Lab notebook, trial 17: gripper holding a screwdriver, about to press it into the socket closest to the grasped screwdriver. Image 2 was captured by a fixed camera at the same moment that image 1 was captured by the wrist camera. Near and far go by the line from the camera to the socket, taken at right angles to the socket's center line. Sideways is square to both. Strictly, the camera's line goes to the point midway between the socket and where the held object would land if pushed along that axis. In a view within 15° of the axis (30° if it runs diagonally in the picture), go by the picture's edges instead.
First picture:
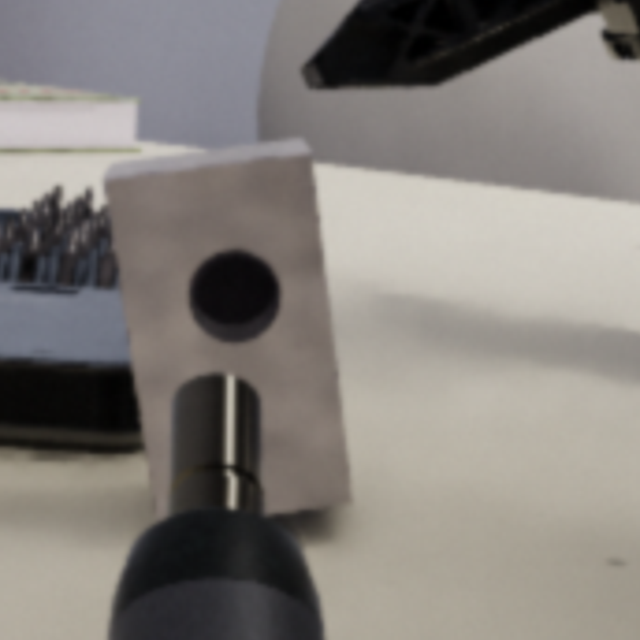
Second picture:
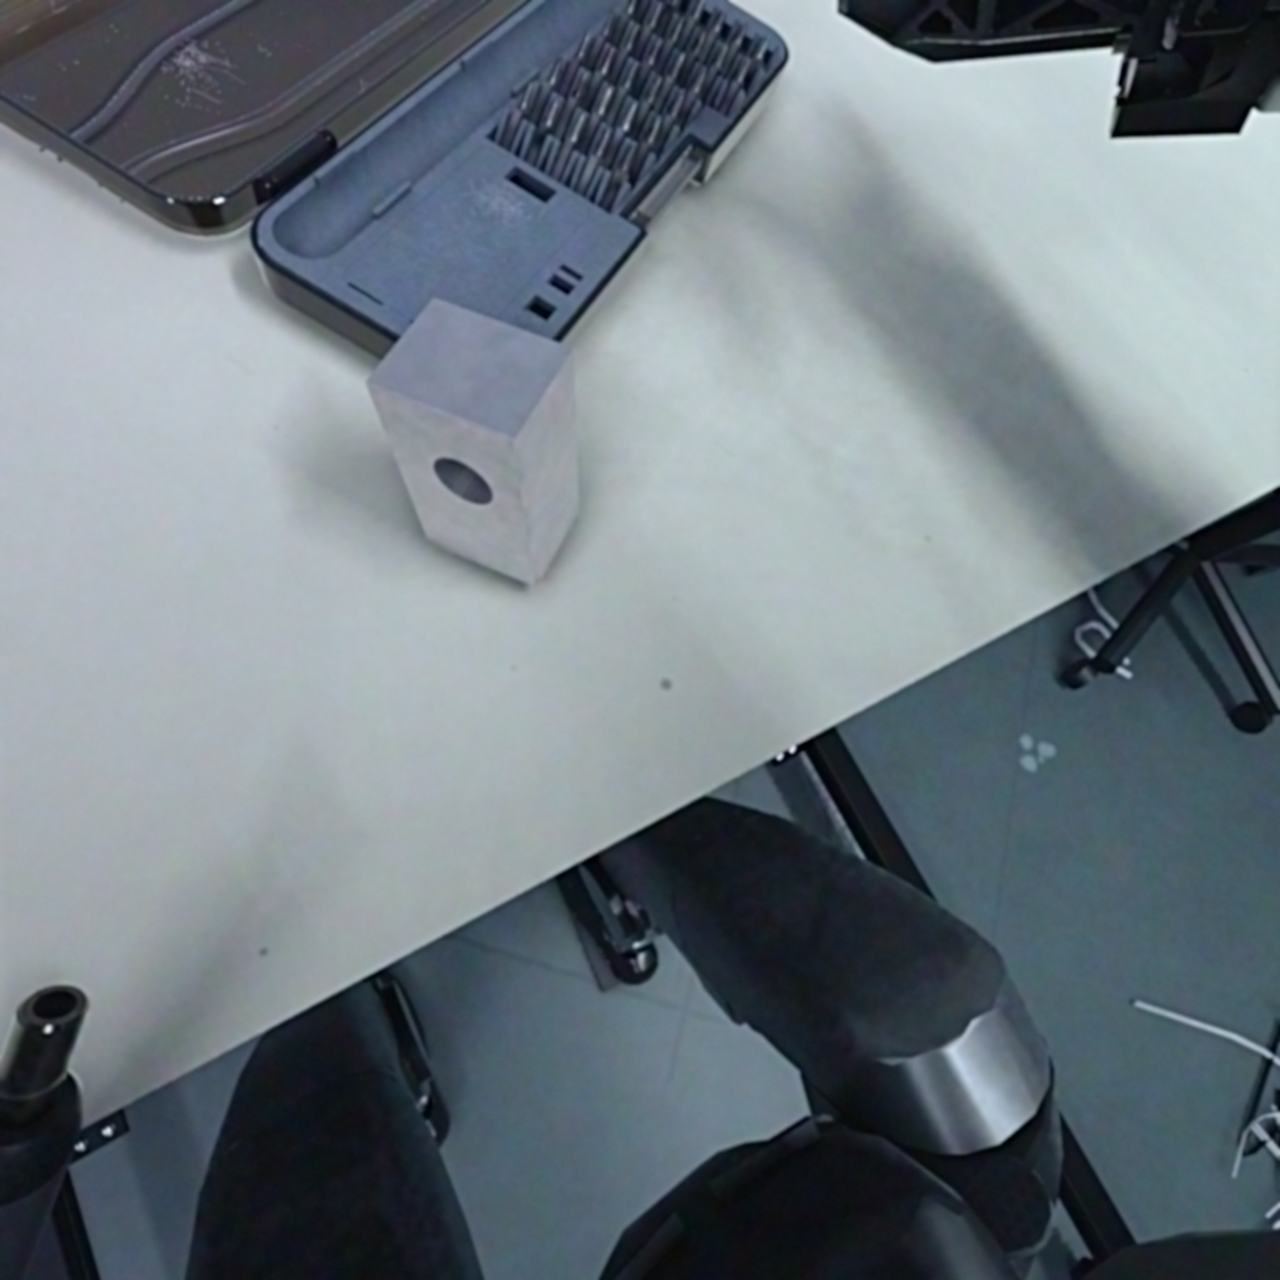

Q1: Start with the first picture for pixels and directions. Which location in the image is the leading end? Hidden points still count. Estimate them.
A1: [216, 401]

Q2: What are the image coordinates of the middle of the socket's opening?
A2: [234, 297]

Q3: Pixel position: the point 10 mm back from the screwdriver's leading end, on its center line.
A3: [216, 492]

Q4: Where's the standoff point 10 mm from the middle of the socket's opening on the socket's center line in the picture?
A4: [236, 309]

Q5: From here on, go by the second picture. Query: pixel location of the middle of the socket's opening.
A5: [463, 482]

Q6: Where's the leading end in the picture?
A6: [55, 1004]

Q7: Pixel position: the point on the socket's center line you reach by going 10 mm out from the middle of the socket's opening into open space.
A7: [438, 519]

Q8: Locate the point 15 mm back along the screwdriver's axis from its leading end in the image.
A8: [23, 1093]

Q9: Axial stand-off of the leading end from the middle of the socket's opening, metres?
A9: 0.1018 m

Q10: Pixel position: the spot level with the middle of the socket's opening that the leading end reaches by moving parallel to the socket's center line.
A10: [444, 449]

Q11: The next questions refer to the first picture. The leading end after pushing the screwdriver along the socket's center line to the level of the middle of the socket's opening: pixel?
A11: [210, 239]

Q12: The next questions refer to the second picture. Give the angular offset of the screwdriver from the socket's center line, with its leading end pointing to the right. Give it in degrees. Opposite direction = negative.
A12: -11

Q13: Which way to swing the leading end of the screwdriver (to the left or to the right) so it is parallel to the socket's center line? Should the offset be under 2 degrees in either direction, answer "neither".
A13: Right

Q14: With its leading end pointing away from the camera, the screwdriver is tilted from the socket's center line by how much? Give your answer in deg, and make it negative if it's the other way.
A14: -32

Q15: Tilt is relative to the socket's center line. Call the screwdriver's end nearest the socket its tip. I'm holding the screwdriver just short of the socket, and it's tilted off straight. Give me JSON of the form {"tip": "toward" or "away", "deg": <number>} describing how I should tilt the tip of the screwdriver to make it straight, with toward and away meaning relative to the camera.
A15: {"tip": "away", "deg": 32}

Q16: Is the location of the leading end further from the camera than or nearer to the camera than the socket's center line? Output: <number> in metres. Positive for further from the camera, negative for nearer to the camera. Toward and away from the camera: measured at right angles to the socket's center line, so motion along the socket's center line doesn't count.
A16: -0.0064

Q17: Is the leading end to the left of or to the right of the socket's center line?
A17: Left

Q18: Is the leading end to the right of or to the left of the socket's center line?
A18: Left

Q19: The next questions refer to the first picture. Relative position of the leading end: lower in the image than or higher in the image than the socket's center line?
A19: Higher
